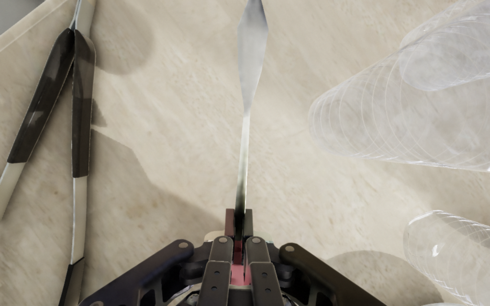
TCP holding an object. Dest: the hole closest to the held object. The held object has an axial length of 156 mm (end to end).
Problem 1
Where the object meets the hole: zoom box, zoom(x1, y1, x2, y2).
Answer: zoom(180, 190, 280, 290)
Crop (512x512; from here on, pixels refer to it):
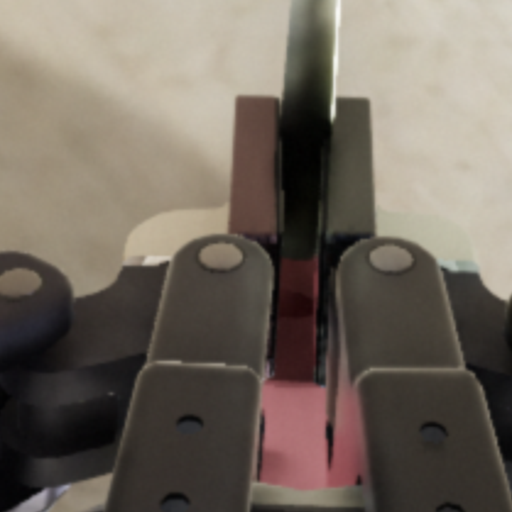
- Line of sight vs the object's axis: 57 degrees
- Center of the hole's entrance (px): (278, 302)
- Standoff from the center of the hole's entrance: 9.4 mm
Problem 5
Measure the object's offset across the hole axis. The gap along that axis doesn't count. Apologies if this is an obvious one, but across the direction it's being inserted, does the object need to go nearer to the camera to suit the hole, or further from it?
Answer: further
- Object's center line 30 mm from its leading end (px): (311, 61)
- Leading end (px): (297, 258)
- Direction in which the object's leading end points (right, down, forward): [-0.07, 0.97, 0.23]
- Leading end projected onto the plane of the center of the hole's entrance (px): (293, 311)
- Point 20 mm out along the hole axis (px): (286, 187)
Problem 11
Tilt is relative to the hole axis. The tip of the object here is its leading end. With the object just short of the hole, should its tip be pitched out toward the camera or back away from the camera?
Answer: Back away from the camera
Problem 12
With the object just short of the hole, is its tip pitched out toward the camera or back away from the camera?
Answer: Out toward the camera
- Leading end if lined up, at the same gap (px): (282, 249)
